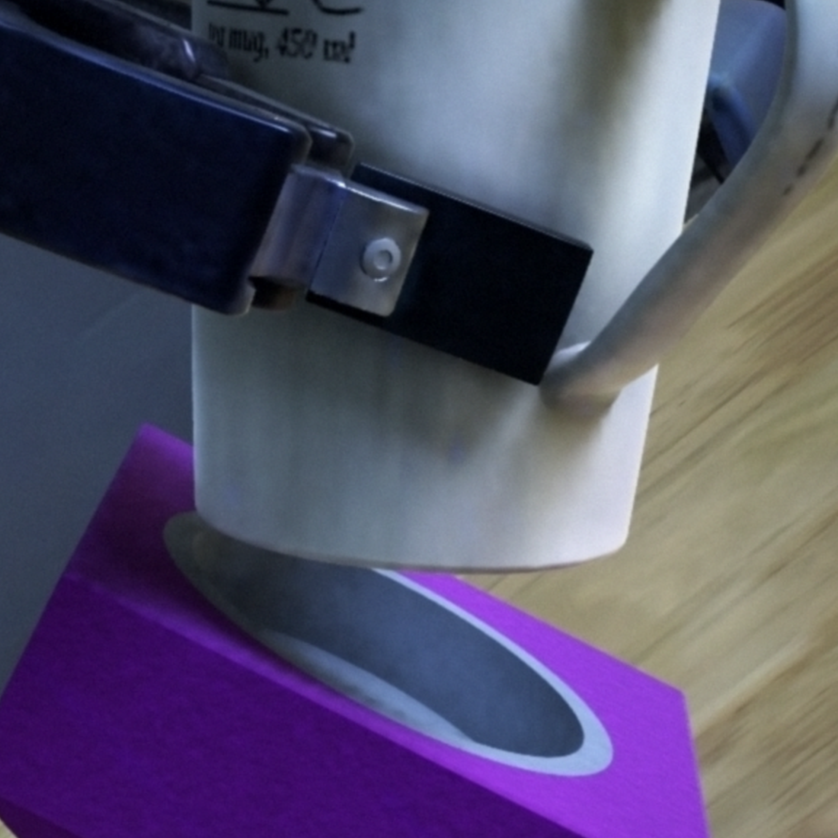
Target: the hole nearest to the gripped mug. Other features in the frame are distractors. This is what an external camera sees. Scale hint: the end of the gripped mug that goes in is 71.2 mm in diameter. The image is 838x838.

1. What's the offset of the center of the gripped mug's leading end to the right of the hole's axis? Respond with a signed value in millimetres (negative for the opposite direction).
-5.6
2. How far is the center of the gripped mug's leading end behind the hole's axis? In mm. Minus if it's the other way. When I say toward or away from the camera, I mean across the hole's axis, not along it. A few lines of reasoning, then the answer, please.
Leading end at [408, 526], hole at [388, 637]
Gap along the axis ≈ 23.1 mm
Pushed straight in, it lands at [343, 650]
Its miss has a component of 32.5 px toward the viewer
Scale that way ≈ 1.63 px/mm
Offset = 32.5 / 1.63 = 19.9 mm
Answer: -19.9
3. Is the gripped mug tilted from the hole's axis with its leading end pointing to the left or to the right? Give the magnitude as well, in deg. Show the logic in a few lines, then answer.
Leading end at [408, 526]
50 mm back along its center line: [434, 213]
If it were straight, that would be at [557, 248]
The difference has a component of 125.1 px to the left
At about 6.47 px/mm, that's 125.1 / 6.47 = 19.3 mm
Its tail end leans asin(19.3 / 50) = 23° that way, so its leading end points to the right
Answer: Right, 23°
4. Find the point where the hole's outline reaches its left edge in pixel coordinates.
[195, 535]
